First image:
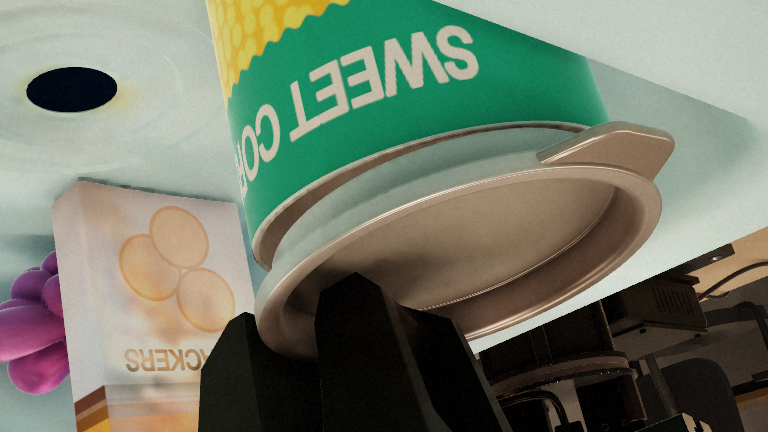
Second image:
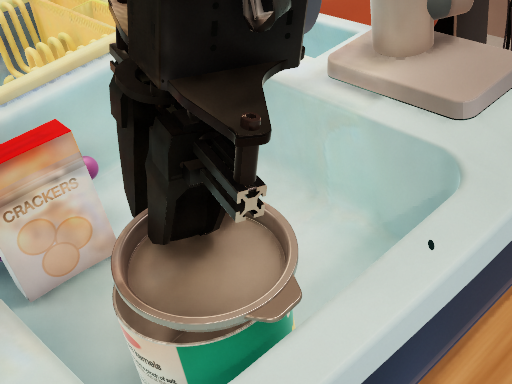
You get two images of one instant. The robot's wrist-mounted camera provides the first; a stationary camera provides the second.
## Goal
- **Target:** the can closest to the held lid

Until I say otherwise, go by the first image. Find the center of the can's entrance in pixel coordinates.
[438, 219]
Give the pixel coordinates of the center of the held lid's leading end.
[444, 232]
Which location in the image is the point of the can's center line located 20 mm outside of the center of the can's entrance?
[471, 338]
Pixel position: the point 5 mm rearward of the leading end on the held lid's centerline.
[454, 260]
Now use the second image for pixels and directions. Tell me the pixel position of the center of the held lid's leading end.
[206, 268]
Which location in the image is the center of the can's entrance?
[198, 277]
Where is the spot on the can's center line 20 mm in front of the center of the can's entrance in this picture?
[186, 232]
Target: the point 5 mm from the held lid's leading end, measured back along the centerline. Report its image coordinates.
[205, 258]
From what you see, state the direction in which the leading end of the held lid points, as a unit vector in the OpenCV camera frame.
[0.05, 0.76, 0.64]
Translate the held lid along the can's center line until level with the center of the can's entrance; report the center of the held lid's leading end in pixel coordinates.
[208, 276]
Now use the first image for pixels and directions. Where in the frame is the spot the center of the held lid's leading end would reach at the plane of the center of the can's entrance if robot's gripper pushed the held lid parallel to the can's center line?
[438, 211]
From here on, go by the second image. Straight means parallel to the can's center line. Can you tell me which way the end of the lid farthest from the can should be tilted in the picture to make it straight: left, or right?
Left
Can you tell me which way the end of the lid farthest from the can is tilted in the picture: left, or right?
Right
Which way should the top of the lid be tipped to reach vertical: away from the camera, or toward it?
away
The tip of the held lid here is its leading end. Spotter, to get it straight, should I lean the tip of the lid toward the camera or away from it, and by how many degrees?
Toward the camera, 4°
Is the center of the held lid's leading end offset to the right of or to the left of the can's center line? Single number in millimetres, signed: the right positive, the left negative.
3.4
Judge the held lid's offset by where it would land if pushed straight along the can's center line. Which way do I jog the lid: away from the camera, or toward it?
away
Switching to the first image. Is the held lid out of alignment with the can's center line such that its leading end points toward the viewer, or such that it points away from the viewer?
Away
